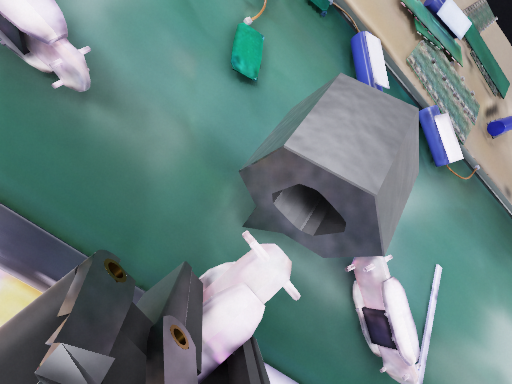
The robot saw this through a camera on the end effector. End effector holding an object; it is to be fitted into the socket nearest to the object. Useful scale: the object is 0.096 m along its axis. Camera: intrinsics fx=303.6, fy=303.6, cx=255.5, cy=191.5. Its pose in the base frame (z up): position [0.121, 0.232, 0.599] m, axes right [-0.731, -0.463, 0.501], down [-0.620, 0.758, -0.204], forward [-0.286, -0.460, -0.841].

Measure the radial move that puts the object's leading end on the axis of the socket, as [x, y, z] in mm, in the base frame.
[0.4, 0.0, -0.4]

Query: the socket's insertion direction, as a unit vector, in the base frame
[-0.10, -1.00, 0.00]

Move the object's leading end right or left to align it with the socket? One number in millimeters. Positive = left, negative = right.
0.5

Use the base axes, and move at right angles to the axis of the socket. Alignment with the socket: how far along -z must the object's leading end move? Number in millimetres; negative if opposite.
0.4

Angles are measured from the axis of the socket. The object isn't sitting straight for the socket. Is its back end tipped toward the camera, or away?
Away

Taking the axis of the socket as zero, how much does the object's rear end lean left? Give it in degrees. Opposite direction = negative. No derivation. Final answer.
17

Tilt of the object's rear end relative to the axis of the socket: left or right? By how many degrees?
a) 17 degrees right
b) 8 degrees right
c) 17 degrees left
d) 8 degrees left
c
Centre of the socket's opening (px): [306, 212]
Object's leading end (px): [283, 252]
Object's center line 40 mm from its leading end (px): [210, 315]
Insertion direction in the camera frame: [0.53, -0.69, 0.49]
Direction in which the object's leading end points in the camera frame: [0.77, -0.63, 0.11]

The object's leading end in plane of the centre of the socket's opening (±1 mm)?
No
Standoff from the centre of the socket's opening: 23.9 mm
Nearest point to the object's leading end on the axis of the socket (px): [281, 252]
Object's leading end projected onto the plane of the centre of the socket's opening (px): [307, 212]
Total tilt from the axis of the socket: 26 degrees
